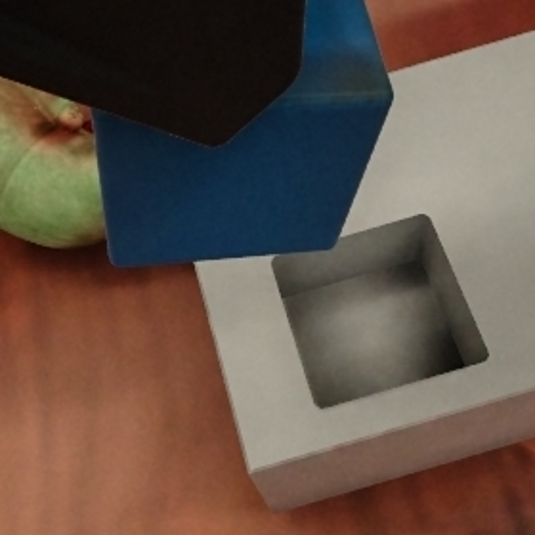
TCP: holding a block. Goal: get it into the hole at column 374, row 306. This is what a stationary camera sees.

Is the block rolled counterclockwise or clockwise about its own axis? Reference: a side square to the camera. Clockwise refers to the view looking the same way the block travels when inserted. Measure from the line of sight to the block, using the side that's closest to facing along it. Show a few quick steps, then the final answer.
Across its leading end, its midline runs from [101, 177] to [315, 164]
Square to the camera, that would run from [102, 158] to [317, 182]
So it's rolled about 12° counterclockwise
Answer: counterclockwise
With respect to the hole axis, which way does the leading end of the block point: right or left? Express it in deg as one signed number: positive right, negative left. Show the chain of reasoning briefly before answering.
Leading end at [211, 170]
10 mm back along its center line: [215, 123]
If it were straight, that would be at [197, 126]
The difference has a component of 17.9 px right
At about 7.54 px/mm, that's 17.9 / 7.54 = 2.4 mm
Its top leans asin(2.4 / 10) = 14° that way, so its leading end points left
Answer: -14
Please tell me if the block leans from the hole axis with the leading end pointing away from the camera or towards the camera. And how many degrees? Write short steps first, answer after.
If it were straight, the block would be seen about 37° from end-on
It's seen about 38° from end-on
Its top leans 38 - 37 = 1° away from the camera, so its leading end points towards the camera
Answer: 1° towards
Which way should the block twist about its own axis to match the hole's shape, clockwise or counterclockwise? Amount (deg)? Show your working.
Across its leading end, its midline runs from [101, 177] to [315, 164]
Matched to the hole, that would run from [103, 185] to [313, 156]
So it's rolled about 5° clockwise
Answer: 5° counterclockwise
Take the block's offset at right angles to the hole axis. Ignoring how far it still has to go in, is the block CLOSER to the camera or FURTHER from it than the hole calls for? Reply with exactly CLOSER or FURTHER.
FURTHER
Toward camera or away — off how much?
7.9 mm away from the camera.
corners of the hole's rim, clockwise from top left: [268, 258], [427, 211], [491, 359], [316, 411]
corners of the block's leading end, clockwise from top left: [94, 92], [296, 84], [337, 253], [110, 273]
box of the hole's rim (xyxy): [268, 211, 491, 411]
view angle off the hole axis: 25°
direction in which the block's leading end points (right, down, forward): [-0.12, 0.45, 0.89]
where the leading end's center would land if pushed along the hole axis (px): [246, 285]
